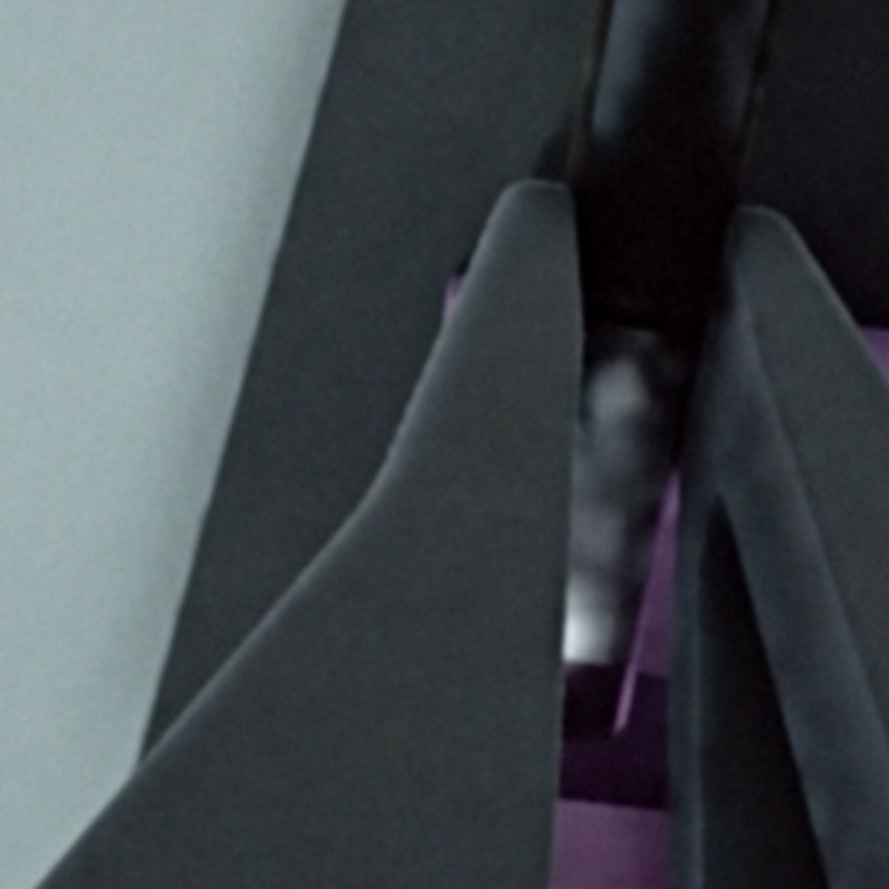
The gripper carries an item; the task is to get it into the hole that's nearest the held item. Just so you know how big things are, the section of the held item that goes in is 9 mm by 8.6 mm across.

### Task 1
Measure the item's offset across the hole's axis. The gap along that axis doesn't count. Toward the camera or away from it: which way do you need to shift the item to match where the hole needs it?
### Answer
Toward
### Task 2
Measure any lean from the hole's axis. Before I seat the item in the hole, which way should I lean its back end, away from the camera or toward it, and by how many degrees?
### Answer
Away from the camera, by 9 degrees.
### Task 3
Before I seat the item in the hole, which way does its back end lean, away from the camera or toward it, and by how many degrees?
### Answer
Toward the camera, by 9 degrees.
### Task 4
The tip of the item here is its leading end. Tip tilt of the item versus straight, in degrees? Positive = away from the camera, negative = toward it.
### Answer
+9°
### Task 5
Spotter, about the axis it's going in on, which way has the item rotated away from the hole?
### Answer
Clockwise
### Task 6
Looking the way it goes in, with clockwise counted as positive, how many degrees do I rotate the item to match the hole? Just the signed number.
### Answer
-6
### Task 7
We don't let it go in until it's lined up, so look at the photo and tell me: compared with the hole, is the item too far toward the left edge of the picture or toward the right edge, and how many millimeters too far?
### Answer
Toward the left edge, 3.6 mm
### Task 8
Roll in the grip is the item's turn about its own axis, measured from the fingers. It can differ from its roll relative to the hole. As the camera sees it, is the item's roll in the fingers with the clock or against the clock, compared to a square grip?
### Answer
with the clock
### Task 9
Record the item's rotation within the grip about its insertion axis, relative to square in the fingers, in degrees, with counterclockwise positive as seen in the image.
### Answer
-6°
